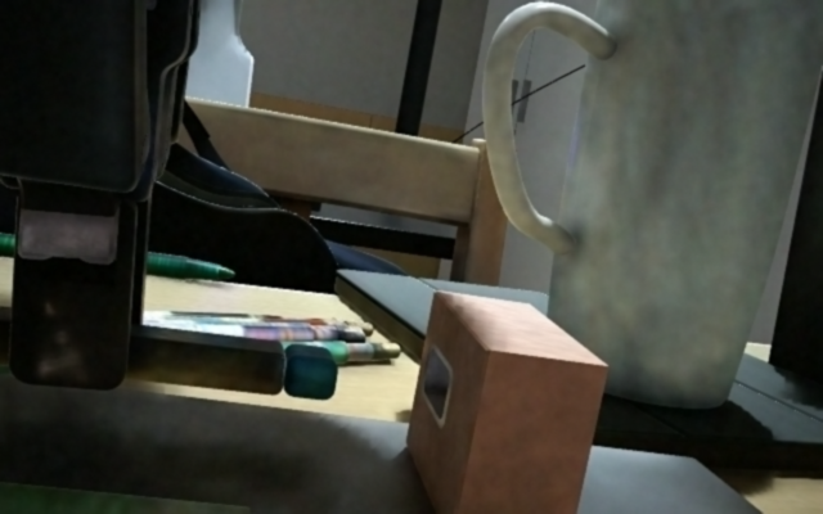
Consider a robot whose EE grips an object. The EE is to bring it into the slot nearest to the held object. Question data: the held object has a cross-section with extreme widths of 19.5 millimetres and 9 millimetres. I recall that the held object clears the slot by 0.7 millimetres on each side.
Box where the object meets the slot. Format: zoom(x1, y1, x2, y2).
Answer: zoom(60, 94, 480, 514)
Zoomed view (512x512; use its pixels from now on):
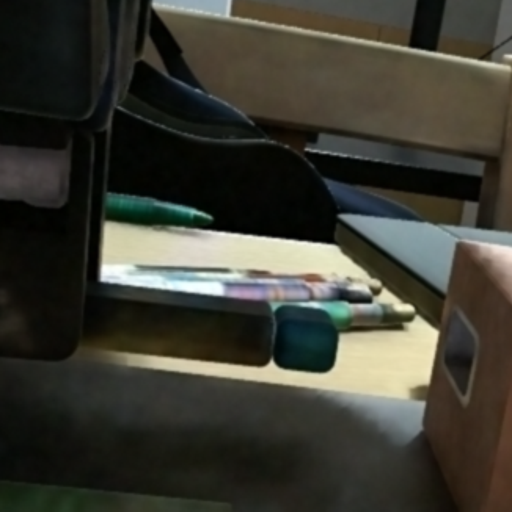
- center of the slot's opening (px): [459, 351]
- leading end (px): [333, 341]
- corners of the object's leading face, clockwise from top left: [332, 309], [342, 328], [334, 376], [325, 353]
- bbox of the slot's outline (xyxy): [443, 307, 476, 400]
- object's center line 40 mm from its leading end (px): [105, 315]
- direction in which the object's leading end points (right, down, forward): [0.97, 0.14, 0.18]
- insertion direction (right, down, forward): [0.97, 0.15, 0.19]

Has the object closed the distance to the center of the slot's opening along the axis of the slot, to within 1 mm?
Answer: no
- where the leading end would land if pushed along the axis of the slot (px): [443, 355]
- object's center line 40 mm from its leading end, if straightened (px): [105, 312]

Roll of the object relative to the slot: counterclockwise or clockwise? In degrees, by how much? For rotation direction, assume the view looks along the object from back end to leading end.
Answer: counterclockwise, 5.8°

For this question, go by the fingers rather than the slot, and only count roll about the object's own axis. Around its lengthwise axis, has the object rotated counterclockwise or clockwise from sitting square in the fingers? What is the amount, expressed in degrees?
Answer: counterclockwise, 9.6°

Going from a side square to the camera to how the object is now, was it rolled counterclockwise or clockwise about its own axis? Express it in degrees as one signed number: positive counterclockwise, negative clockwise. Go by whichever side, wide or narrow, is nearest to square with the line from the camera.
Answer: -10.7

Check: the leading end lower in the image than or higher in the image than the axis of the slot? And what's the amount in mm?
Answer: lower, 1.0 mm

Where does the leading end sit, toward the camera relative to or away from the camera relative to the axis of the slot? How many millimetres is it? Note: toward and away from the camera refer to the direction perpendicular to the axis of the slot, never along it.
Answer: away, 12.0 mm
